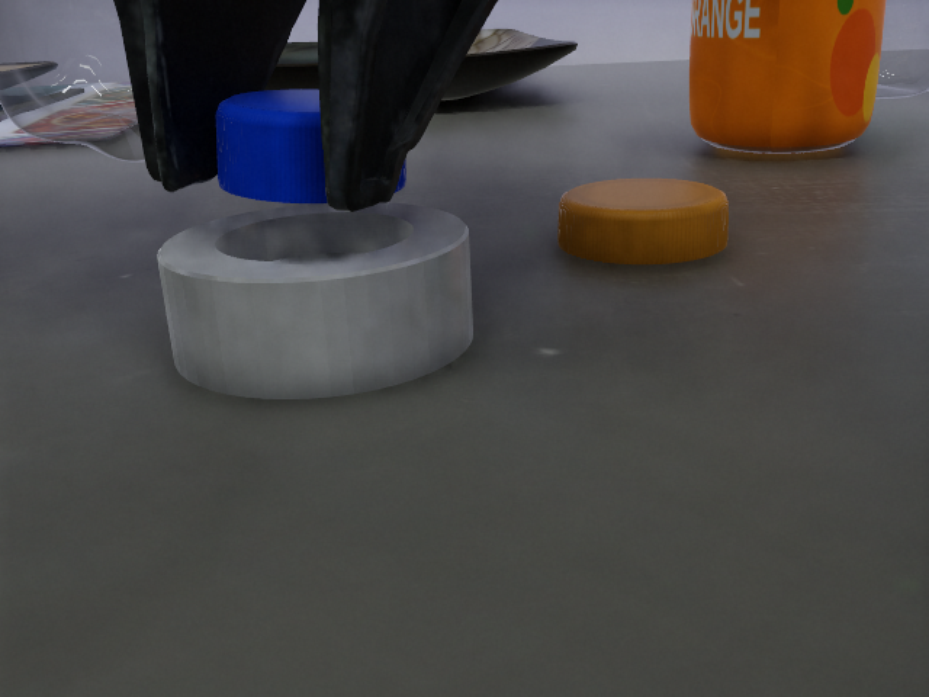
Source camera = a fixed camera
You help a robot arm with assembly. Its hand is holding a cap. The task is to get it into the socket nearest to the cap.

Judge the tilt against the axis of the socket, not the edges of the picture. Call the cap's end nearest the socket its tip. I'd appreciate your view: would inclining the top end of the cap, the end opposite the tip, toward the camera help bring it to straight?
No
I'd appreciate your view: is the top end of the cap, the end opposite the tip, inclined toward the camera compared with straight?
Yes
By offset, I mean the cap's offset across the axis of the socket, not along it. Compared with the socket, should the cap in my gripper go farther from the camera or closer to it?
It should go farther from the camera.
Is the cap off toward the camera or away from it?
toward
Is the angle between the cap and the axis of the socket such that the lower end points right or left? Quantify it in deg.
left, 4.1°
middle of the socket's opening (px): [315, 234]
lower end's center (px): [313, 181]
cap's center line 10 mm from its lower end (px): [311, 121]
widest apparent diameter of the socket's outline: 199 px
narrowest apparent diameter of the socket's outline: 47 px
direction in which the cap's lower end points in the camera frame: [-0.03, 0.93, 0.37]
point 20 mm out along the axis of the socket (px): [303, 120]
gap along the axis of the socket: 10.4 mm
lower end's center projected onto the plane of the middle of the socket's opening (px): [319, 241]
